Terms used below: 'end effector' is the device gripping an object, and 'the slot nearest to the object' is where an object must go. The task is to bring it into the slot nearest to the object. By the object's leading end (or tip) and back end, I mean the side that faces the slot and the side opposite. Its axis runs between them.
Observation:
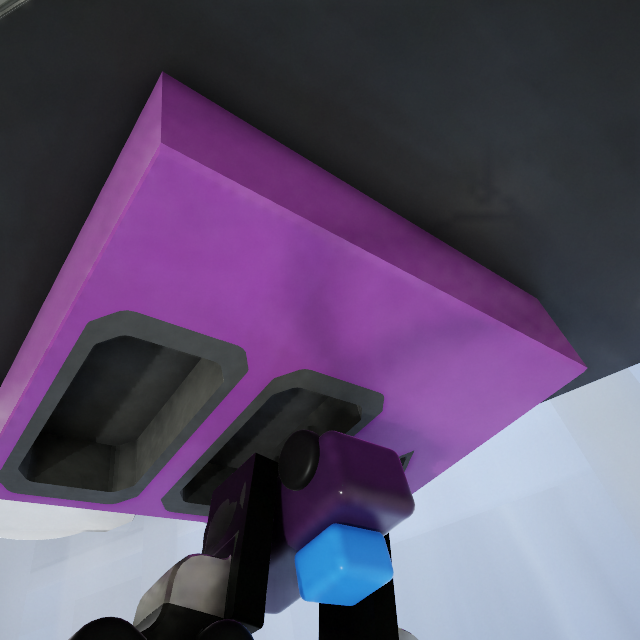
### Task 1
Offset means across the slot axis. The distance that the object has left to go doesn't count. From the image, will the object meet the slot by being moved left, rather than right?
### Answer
Yes

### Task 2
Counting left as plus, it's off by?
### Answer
-5.7 mm

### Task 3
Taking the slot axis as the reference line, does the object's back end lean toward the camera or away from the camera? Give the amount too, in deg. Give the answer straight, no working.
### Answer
4 deg toward

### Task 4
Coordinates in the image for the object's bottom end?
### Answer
[293, 484]

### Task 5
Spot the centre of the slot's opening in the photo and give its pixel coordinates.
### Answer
[267, 456]

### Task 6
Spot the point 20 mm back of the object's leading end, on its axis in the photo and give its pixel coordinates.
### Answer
[305, 557]

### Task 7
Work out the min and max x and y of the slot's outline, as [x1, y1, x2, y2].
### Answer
[171, 382, 372, 511]

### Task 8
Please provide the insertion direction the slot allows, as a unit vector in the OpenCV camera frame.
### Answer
[-0.20, -0.70, 0.69]

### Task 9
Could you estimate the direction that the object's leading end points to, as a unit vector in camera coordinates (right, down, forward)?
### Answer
[-0.19, -0.65, 0.74]

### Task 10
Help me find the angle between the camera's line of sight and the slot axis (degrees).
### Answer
60

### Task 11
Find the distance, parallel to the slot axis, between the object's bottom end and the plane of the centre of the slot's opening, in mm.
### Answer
9.5 mm

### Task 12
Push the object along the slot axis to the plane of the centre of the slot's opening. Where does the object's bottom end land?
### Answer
[288, 453]

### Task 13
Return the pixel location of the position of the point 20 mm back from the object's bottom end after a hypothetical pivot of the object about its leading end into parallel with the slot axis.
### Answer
[307, 559]

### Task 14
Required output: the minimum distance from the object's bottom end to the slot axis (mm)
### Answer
5.7

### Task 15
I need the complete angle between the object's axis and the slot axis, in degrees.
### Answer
4
